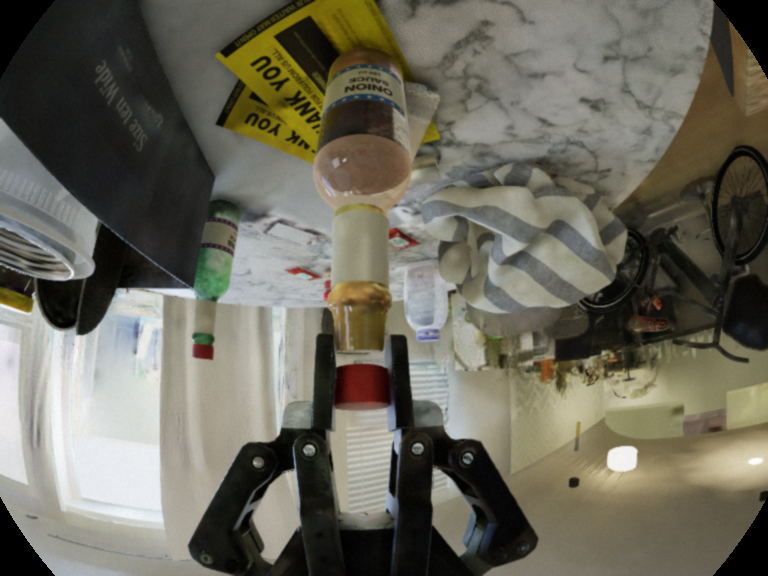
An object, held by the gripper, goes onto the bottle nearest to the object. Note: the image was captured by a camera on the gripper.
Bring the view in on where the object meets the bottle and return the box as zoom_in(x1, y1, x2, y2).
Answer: zoom_in(320, 330, 420, 430)
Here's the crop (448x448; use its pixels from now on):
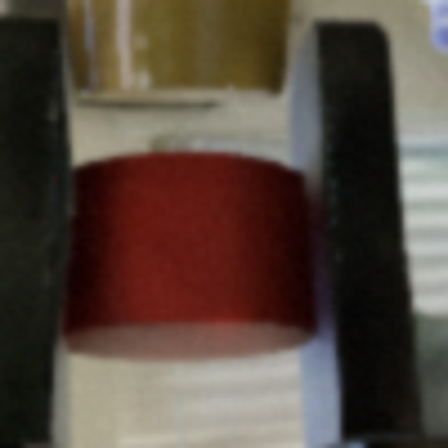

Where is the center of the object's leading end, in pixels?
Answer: (179, 187)

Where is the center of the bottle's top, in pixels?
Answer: (180, 97)

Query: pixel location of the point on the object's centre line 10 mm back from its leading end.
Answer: (182, 294)

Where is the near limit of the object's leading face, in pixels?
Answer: (178, 149)

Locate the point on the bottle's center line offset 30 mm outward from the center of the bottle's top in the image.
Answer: (186, 434)

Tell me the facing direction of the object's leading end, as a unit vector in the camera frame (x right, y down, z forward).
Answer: [-0.05, -0.85, 0.52]

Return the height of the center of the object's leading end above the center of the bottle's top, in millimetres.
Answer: 8 mm

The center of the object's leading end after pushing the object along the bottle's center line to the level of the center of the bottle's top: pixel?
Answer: (178, 101)

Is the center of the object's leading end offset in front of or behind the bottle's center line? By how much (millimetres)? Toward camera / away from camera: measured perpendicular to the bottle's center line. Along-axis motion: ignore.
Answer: Hard to tell from this view: somewhere between 2 mm behind and 23 mm behind. A closer look or another angle would help.

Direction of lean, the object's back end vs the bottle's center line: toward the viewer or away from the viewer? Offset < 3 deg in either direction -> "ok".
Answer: toward

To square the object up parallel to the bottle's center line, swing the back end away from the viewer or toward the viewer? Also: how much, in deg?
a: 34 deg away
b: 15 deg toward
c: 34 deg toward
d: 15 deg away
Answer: d
